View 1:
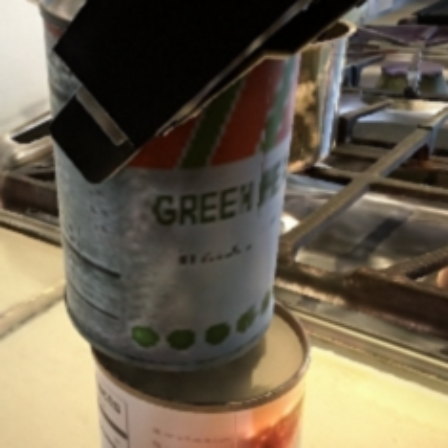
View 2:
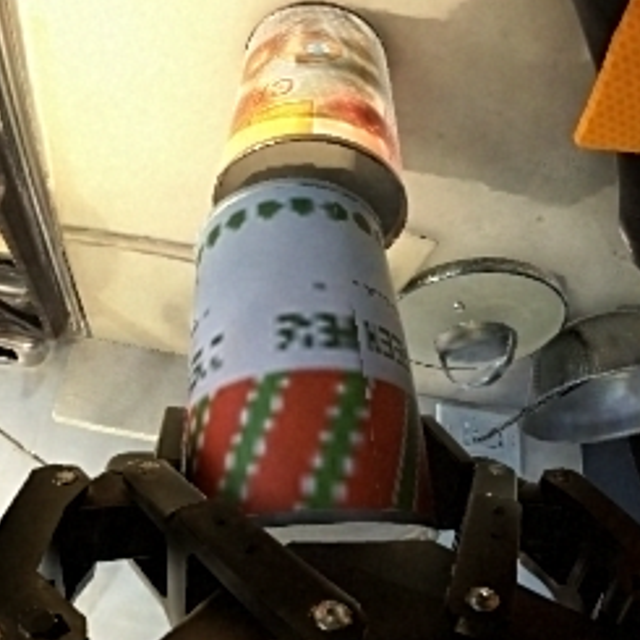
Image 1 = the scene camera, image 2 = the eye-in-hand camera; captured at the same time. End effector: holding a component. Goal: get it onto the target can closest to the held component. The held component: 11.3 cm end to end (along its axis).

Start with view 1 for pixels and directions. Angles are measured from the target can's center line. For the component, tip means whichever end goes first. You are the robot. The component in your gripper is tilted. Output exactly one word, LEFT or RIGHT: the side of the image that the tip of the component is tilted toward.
LEFT

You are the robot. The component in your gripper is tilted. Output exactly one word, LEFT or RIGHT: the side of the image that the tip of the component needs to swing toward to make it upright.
RIGHT

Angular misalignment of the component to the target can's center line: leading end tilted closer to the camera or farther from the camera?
farther

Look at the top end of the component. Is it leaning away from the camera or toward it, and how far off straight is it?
Toward the camera, 10 degrees

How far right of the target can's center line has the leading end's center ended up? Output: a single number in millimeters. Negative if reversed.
-10.3

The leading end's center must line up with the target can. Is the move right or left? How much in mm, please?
right, 10.3 mm

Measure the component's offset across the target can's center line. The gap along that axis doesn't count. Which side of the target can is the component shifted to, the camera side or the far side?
The far side, 12.0 mm.

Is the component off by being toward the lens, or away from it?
Away from the lens, 12.0 mm.
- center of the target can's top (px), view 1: [195, 332]
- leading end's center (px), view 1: [165, 294]
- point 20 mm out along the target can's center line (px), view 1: [194, 283]
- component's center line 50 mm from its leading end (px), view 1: [166, 178]
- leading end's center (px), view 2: [289, 252]
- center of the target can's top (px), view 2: [309, 213]
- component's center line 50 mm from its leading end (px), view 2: [298, 361]
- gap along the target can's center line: 8.1 mm
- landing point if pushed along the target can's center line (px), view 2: [291, 236]
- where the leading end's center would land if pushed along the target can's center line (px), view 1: [166, 312]
